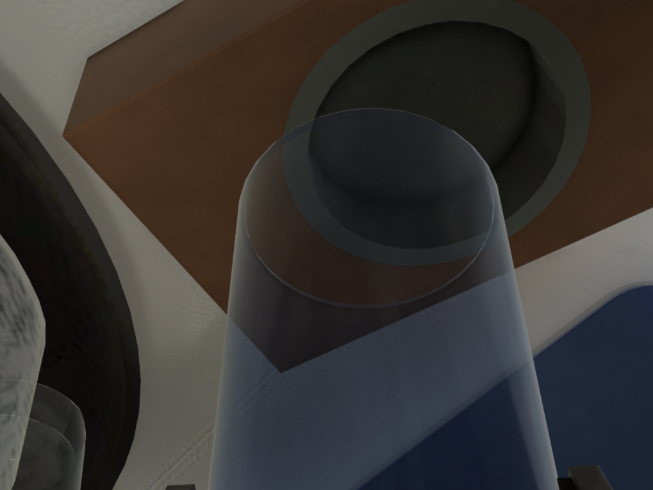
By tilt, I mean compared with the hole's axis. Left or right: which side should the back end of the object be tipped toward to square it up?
Right
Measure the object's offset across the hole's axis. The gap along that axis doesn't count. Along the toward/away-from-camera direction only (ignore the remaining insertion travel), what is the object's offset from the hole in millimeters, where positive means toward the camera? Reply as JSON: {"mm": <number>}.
{"mm": -5.9}
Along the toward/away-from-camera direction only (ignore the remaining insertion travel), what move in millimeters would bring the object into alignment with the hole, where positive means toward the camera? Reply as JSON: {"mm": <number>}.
{"mm": 5.9}
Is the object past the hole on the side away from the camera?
Yes
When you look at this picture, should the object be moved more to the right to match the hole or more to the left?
right
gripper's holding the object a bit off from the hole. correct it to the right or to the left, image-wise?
to the right
